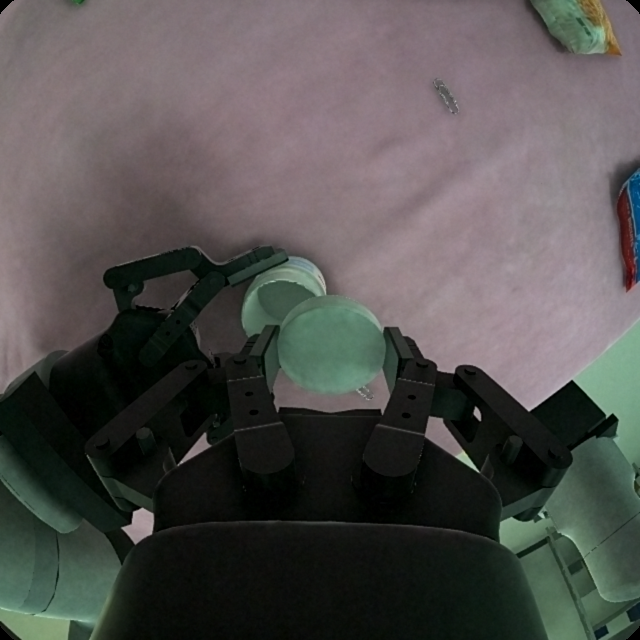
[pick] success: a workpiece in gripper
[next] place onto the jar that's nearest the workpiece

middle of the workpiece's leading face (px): [331, 340]
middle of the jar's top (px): [281, 318]
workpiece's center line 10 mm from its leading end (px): [330, 351]
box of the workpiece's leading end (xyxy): [279, 293, 382, 379]
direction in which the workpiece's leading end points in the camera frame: [0.05, -0.50, 0.86]
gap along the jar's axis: 7.6 mm
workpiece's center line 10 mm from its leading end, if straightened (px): [331, 350]
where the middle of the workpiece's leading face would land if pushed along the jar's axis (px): [330, 334]
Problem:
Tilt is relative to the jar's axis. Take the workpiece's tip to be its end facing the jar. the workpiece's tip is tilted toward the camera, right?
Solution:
yes
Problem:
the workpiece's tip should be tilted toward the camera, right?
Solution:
no
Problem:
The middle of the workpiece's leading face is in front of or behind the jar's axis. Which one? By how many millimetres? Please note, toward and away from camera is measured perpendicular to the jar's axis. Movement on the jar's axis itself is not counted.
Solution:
7.4 mm behind
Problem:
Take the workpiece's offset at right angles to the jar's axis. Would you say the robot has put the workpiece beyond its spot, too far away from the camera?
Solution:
Yes
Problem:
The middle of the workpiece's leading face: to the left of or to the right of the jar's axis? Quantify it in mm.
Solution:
26.8 mm right
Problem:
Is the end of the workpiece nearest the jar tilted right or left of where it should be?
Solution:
right
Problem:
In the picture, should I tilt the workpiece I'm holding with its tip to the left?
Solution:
Yes
